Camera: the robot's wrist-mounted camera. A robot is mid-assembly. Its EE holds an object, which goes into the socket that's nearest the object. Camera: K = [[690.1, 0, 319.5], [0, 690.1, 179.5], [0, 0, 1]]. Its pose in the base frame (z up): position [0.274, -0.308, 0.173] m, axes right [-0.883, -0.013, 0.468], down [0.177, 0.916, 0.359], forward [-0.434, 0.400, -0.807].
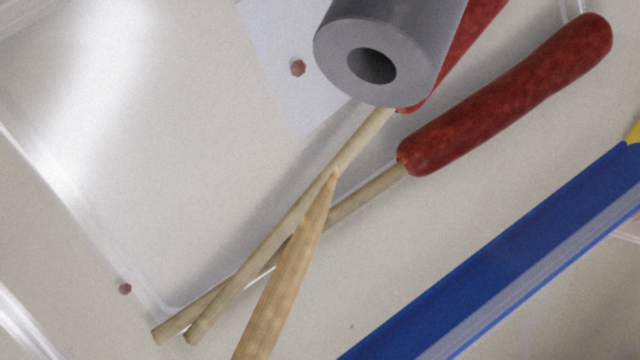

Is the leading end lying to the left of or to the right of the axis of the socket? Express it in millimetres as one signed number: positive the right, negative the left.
2.2
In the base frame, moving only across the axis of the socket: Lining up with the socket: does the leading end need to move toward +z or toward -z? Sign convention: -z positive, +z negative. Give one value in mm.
4.3
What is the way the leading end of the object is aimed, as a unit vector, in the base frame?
[-0.68, -0.56, -0.48]
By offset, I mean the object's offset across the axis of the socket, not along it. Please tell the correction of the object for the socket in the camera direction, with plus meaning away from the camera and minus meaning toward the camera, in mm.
+4.6 mm
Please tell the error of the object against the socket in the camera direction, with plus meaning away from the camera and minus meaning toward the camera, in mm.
-4.6 mm
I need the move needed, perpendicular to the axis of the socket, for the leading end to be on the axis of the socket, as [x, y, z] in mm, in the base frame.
[0.9, 2.6, -4.3]
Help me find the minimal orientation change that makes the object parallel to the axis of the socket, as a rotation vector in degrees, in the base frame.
[0, 0, 0]
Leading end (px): (339, 164)
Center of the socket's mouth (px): (371, 66)
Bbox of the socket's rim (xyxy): [346, 47, 396, 84]
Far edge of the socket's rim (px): (364, 81)
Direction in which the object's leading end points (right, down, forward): [0.38, -0.80, 0.46]
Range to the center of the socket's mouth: 13.3 cm
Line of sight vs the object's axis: 61°
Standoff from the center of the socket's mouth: 24.7 mm
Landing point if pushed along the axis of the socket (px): (388, 57)
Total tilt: 0°
